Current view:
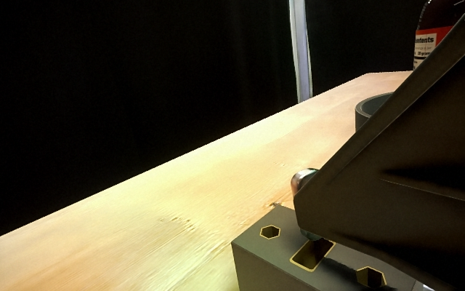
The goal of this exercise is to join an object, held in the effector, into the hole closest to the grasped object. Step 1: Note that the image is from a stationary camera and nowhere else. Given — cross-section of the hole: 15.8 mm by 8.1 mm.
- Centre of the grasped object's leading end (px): [318, 235]
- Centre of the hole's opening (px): [313, 251]
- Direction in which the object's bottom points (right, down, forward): [0.24, 0.95, 0.21]
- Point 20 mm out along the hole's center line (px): [310, 202]
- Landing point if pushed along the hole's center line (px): [318, 240]

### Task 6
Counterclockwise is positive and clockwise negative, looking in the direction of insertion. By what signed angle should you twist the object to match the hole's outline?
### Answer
+19°

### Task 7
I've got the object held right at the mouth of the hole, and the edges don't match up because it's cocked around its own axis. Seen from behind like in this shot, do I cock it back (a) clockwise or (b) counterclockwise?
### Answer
b

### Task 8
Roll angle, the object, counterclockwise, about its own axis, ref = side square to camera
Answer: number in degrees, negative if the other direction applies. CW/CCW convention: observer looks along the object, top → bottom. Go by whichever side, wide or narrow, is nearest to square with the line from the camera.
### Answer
36

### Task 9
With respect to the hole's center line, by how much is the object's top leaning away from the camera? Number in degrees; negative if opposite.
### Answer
5

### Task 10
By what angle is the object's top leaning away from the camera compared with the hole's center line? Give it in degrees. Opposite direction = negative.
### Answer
5

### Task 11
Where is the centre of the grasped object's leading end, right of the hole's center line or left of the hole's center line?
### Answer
Right

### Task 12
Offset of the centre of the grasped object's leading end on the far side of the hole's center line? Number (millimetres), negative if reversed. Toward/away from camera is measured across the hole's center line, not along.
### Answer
6

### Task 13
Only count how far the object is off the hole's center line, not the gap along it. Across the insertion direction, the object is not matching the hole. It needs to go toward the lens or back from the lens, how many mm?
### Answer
Toward the lens, 6 mm.

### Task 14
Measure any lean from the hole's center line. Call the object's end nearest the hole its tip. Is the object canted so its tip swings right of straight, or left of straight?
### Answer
Right

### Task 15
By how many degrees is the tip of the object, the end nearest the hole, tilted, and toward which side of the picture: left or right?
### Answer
7° to the right
